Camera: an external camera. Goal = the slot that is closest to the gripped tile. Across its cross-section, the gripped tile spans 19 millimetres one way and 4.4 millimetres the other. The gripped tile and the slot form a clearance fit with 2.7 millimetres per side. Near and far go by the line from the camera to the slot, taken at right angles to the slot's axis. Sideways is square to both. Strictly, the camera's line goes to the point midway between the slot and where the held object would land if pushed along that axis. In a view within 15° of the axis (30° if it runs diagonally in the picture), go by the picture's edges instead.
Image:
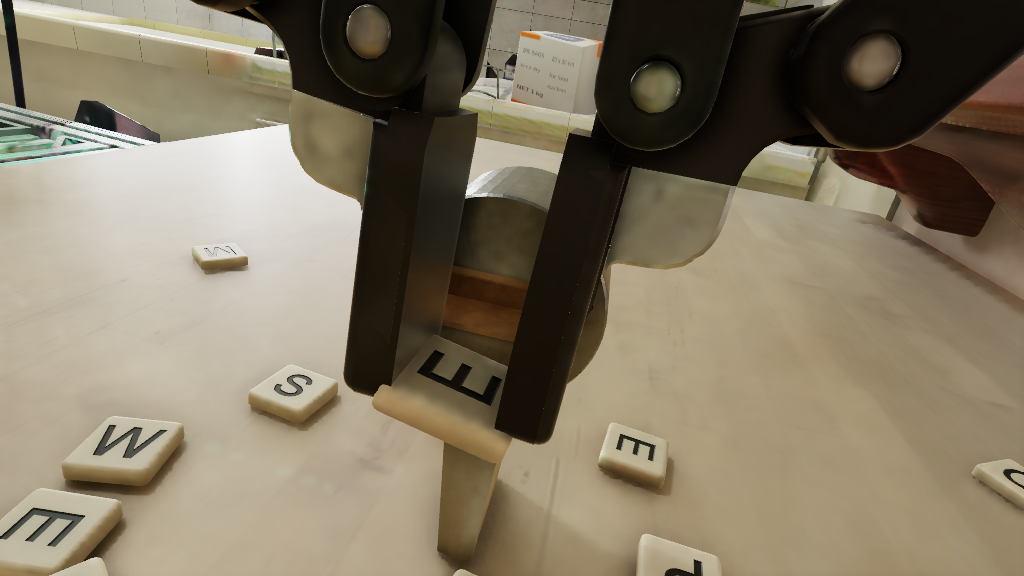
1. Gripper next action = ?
Tilt the gripped tile's tail end 4° further from the camera, pivoting on its leading end. Twist it 12° anticlockwise, as seen from its tail end. Shift the gripped tile 0.34 cm nearer to the camera. Then slide it straight in.
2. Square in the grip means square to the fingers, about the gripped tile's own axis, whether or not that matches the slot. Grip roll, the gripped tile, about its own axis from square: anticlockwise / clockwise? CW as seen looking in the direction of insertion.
clockwise
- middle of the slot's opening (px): (492, 306)
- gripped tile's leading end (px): (474, 362)
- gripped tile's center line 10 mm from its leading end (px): (457, 391)
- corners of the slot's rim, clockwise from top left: (431, 266), (564, 296), (554, 345), (426, 315)
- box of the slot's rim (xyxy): [426, 266, 564, 345]
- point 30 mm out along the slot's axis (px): (441, 396)
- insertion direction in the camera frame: [0.19, -0.36, 0.91]
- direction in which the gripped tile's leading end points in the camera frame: [0.18, -0.29, 0.94]
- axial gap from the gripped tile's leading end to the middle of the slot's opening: 1.38 cm
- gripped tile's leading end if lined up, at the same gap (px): (473, 340)
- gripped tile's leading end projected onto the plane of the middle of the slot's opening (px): (493, 325)
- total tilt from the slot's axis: 5°
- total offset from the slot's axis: 0.39 cm
